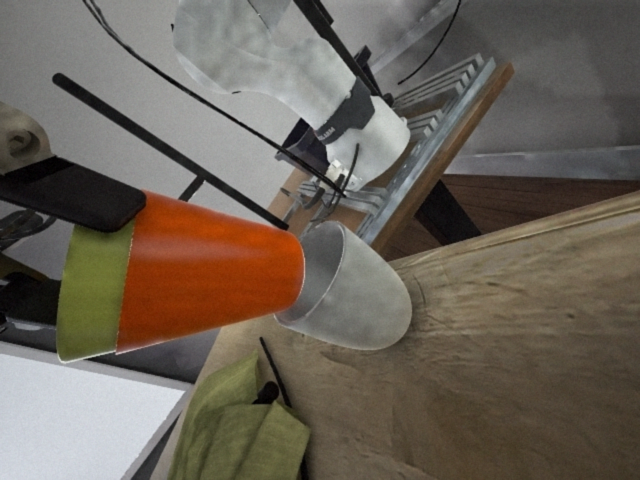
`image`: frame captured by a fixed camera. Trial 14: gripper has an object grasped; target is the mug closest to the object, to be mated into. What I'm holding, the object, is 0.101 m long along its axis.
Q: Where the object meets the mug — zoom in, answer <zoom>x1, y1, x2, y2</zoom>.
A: <zoom>10, 60, 370, 420</zoom>
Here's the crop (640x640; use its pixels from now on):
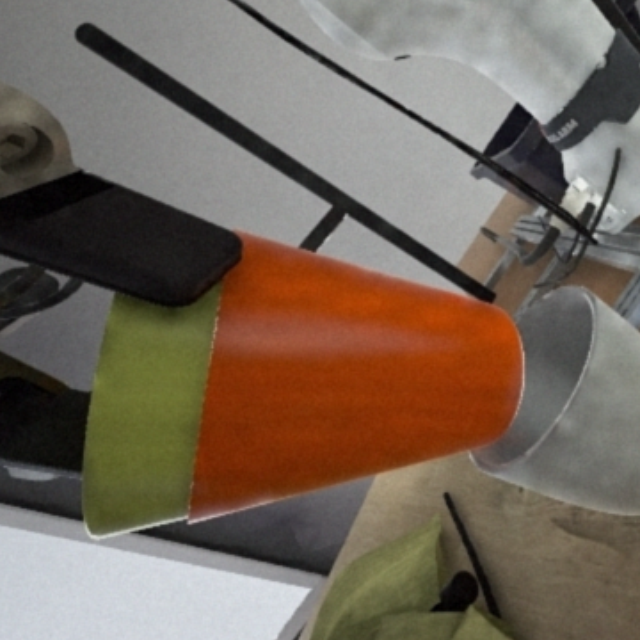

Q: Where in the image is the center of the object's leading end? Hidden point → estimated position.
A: (484, 373)

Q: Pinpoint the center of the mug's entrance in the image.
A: (524, 369)

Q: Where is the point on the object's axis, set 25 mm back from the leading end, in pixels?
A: (429, 371)

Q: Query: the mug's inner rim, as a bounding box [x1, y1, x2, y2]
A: [469, 289, 592, 464]

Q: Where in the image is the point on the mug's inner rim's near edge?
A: (572, 392)

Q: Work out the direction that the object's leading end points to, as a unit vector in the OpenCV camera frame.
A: [0.75, 0.11, 0.66]

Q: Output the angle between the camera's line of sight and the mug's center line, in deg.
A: 64

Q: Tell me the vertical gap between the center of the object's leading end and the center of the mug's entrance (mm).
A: 17

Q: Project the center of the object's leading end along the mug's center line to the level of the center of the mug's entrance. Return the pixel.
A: (515, 389)

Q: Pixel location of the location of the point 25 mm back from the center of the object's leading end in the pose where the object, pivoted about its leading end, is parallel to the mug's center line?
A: (433, 345)

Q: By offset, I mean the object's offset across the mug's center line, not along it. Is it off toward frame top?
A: No

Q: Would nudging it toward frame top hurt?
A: No

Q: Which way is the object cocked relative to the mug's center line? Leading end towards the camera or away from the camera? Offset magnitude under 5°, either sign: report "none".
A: Away

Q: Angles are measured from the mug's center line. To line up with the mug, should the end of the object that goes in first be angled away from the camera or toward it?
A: toward

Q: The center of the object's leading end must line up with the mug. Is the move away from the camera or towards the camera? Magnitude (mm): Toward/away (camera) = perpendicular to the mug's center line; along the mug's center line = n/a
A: 2 mm away

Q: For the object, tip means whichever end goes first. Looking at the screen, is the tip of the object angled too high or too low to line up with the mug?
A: Too high

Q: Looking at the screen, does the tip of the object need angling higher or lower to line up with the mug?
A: Lower

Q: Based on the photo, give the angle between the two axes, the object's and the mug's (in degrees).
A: 27
